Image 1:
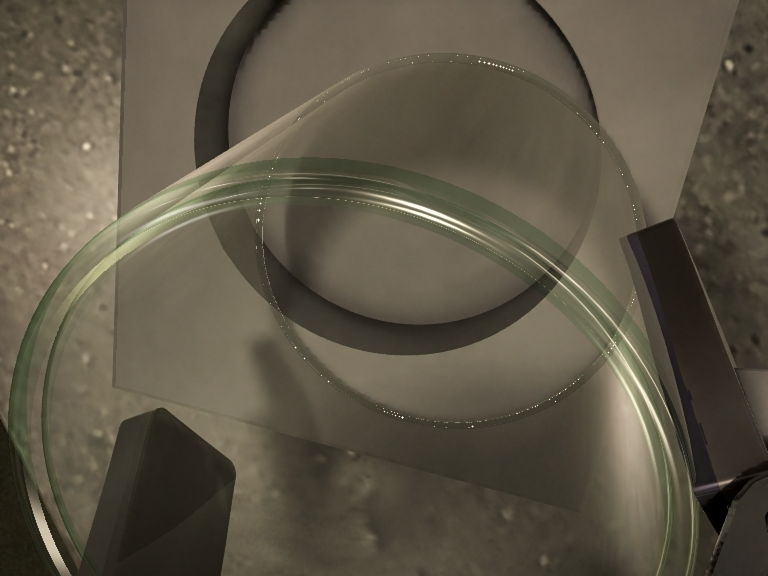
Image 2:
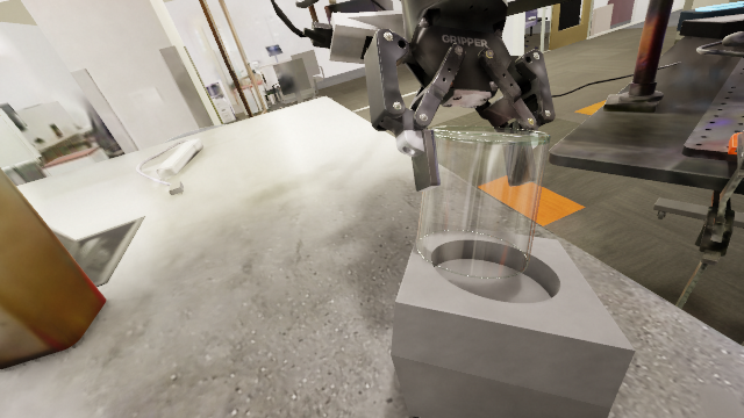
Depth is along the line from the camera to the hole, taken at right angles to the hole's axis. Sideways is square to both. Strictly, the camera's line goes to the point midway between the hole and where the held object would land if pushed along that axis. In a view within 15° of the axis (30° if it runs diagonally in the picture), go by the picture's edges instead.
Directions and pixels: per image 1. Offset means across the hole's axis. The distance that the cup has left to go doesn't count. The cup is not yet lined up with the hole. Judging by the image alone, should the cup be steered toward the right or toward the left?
Toward the left

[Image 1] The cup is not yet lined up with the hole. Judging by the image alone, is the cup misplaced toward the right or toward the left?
Toward the right

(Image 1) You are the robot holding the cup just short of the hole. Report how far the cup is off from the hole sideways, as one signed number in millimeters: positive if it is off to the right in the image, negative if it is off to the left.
+12 mm

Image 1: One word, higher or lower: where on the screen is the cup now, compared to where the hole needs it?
lower

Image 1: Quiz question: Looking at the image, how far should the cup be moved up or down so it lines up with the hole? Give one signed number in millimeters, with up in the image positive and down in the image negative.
+18 mm
